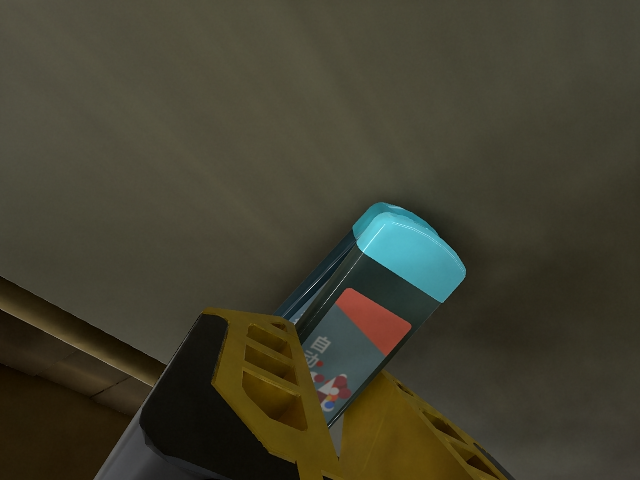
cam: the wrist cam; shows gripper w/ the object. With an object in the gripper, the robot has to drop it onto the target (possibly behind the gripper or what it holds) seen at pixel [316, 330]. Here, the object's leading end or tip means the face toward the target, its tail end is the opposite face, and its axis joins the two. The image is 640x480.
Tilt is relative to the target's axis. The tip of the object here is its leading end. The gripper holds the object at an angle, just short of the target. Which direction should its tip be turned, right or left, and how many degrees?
Right, 3 degrees

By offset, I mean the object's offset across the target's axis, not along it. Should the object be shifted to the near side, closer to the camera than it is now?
No

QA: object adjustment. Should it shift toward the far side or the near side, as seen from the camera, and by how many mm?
Far side, 3.9 mm

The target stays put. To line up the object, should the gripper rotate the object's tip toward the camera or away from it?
Rotate the tip 18° toward the camera.

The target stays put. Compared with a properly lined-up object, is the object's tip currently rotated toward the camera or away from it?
The tip is rotated 18° away from the camera.

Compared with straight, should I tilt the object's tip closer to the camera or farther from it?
Closer to the camera.
